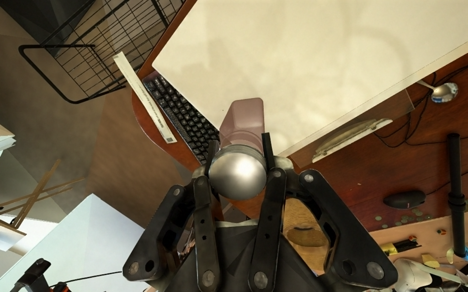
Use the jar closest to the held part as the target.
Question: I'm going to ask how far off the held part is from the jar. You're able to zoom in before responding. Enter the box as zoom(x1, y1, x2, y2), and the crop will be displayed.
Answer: zoom(190, 110, 290, 210)
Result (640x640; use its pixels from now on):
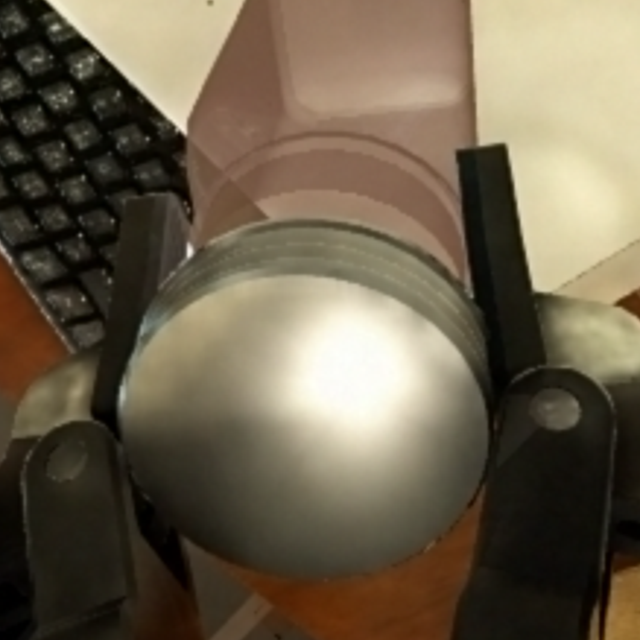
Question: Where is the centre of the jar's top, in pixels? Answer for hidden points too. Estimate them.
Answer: x=320, y=316
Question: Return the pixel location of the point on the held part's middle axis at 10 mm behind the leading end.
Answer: x=308, y=429
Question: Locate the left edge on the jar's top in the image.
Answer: x=176, y=300
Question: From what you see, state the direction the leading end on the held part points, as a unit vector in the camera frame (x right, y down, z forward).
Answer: [0.10, -0.43, 0.90]
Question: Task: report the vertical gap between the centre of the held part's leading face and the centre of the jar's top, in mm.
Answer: 10.6 mm
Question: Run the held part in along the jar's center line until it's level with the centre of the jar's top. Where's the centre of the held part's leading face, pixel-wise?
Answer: x=319, y=326
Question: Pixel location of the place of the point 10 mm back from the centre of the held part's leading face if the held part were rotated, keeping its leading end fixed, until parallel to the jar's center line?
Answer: x=308, y=438
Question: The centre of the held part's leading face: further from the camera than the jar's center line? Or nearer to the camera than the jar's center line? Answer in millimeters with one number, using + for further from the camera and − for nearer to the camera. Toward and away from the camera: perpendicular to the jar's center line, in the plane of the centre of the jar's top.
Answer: 1.7
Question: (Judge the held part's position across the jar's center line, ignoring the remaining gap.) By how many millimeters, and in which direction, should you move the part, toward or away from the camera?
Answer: 1.7 mm toward the camera
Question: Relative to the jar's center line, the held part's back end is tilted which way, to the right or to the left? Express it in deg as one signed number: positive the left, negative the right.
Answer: 1
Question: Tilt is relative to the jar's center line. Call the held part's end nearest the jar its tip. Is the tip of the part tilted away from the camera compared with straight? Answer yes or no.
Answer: yes
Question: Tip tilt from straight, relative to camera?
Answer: 7° away from the camera.
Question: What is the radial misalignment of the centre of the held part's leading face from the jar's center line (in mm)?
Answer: 1.7 mm
